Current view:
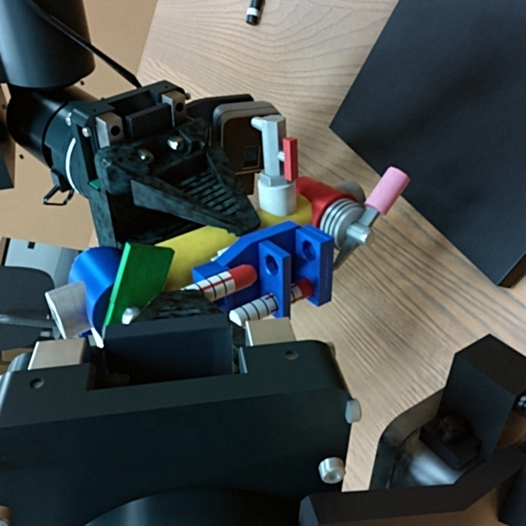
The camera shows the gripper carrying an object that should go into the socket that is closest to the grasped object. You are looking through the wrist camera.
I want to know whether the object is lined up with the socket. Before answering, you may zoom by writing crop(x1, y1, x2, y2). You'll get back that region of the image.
crop(190, 210, 310, 330)
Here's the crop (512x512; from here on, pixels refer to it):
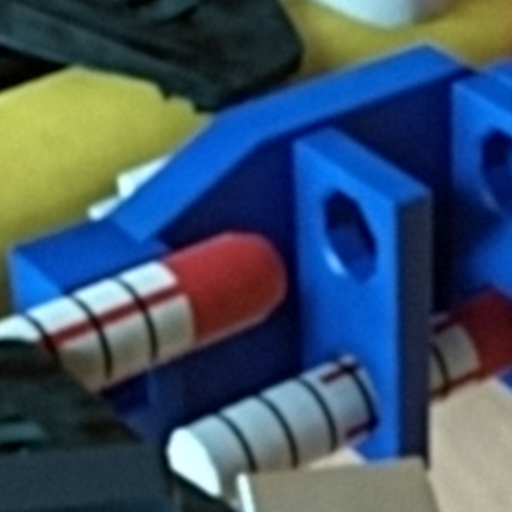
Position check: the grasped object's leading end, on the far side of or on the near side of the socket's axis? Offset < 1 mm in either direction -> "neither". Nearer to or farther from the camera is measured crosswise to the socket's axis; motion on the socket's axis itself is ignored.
near side
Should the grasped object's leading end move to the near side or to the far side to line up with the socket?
far side
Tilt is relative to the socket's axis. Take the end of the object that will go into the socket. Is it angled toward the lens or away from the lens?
Away from the lens
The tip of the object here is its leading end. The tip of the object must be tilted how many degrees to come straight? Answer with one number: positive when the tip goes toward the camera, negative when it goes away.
+3°
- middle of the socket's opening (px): (346, 237)
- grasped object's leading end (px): (267, 267)
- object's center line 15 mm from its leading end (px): (140, 319)
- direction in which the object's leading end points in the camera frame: [0.79, -0.32, 0.52]
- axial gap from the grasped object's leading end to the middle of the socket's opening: 11.3 mm
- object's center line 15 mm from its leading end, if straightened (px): (136, 320)
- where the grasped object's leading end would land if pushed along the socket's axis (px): (359, 230)
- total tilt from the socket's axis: 3°
